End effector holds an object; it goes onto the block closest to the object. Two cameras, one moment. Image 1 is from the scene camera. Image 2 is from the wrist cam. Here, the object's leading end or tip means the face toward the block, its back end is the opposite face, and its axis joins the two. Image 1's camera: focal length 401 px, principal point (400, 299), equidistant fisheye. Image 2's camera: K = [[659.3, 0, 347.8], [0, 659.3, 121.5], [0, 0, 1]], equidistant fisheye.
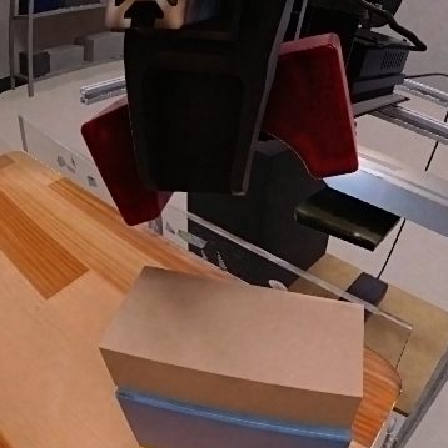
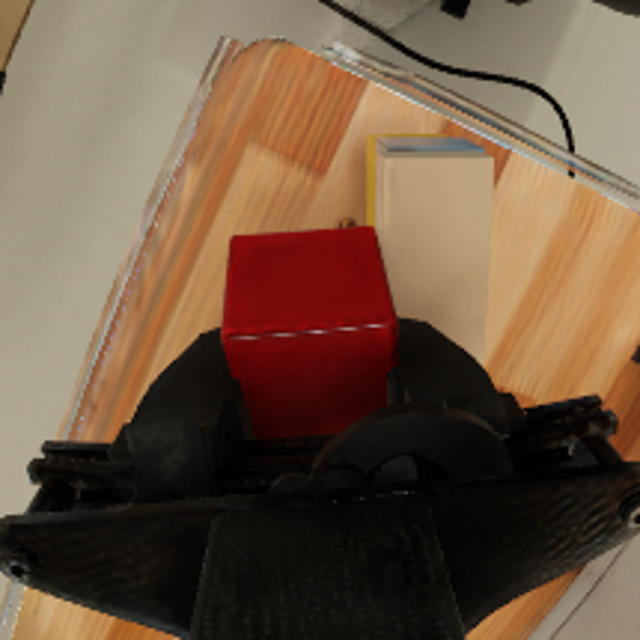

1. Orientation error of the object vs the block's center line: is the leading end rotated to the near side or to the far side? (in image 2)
Near side
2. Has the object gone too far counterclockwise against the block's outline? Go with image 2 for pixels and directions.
Yes
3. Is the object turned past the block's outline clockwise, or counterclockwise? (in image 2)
counterclockwise
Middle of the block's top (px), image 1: (236, 324)
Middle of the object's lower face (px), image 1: (243, 173)
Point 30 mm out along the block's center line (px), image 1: (241, 210)
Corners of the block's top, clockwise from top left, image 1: (144, 263), (365, 304), (364, 398), (95, 347)
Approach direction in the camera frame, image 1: [-0.28, 0.72, 0.63]
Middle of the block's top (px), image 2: (436, 271)
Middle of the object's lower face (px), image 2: (314, 332)
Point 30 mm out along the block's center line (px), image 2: (463, 310)
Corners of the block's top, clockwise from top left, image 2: (383, 157), (495, 156), (483, 370), (379, 376)
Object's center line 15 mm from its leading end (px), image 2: (317, 381)
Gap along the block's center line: 21.1 mm
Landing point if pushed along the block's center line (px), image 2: (313, 302)
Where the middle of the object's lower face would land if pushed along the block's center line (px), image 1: (238, 239)
